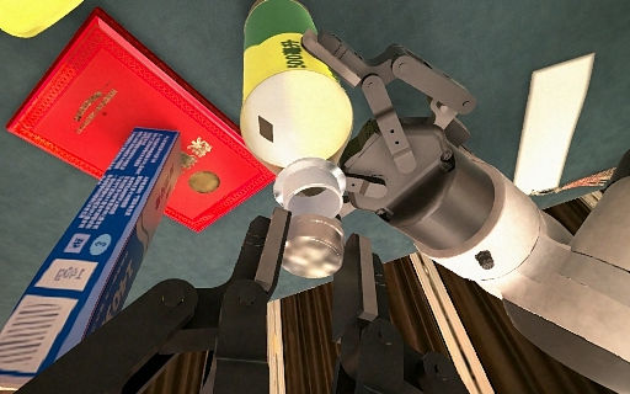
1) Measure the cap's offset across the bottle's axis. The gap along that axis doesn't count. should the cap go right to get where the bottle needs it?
yes
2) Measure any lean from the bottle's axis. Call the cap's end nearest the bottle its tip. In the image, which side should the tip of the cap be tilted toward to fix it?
Left
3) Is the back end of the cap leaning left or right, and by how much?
Left, 13°
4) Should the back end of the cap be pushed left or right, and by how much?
Right, 13°
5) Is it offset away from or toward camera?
Away
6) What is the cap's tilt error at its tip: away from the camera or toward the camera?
The tip is off by 4° away from the camera.
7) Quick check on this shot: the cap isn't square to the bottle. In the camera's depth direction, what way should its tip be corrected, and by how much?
Toward the camera, 4°
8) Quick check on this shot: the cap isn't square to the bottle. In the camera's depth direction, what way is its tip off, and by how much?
Away from the camera, 4°
